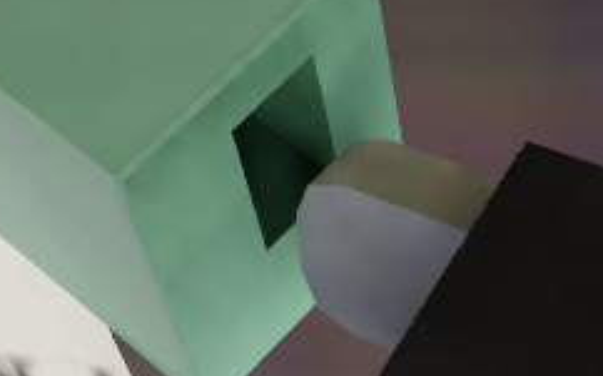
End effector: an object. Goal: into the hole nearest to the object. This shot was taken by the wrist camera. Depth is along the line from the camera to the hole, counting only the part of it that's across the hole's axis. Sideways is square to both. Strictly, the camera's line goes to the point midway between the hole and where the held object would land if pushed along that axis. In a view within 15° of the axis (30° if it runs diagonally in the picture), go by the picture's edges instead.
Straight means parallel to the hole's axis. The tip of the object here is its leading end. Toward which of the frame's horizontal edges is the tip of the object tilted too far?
Toward the bottom edge
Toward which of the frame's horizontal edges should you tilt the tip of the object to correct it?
Toward the top edge
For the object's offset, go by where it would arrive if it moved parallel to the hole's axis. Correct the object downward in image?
No
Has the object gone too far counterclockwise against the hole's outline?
No
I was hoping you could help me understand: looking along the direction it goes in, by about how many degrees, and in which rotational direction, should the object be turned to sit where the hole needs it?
17° counterclockwise
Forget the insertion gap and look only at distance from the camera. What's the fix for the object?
Move it toward the camera.
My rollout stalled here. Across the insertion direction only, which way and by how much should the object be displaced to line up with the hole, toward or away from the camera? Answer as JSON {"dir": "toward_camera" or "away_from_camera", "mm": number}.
{"dir": "toward_camera", "mm": 6.1}
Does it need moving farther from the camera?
No.
